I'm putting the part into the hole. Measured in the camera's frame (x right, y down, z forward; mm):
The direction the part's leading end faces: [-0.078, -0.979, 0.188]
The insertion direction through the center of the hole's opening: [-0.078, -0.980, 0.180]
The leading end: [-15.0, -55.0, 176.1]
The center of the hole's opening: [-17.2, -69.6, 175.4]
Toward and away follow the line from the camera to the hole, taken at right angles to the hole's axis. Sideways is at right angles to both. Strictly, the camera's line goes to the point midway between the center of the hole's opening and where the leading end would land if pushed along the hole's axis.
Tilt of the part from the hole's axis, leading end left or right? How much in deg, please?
0.0°

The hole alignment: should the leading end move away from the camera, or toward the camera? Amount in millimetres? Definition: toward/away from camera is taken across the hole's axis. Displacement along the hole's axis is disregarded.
Toward, 3.3 mm

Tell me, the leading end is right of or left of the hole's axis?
Right
